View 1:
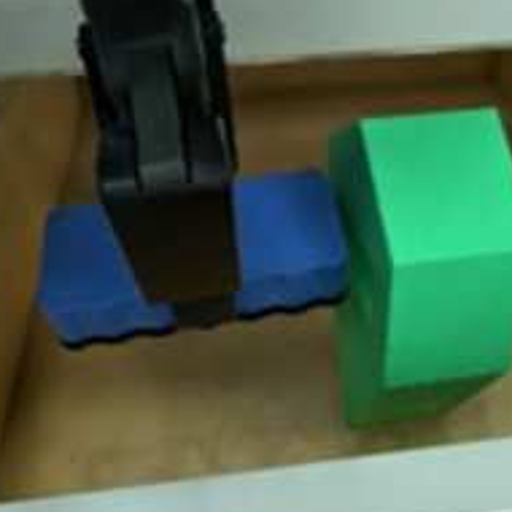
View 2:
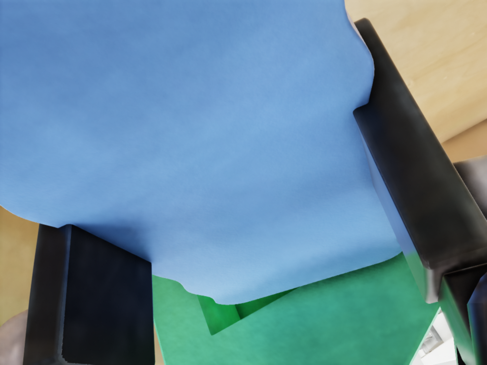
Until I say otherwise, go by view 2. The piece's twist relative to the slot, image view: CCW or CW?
CW
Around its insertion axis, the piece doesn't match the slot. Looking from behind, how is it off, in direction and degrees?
Clockwise by 12°
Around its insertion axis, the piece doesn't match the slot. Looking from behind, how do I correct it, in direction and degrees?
Counter-clockwise by 12°
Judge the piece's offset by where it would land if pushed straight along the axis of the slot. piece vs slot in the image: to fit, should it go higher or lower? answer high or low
low
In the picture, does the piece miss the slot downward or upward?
It misses upward in the picture.
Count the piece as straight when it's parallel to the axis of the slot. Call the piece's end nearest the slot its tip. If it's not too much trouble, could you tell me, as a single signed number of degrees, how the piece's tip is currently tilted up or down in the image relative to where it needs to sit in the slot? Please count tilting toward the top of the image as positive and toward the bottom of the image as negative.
-4°
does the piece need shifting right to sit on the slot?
no
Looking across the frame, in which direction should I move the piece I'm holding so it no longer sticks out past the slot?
To the left.
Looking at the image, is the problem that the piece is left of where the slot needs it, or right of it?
It's right of it.
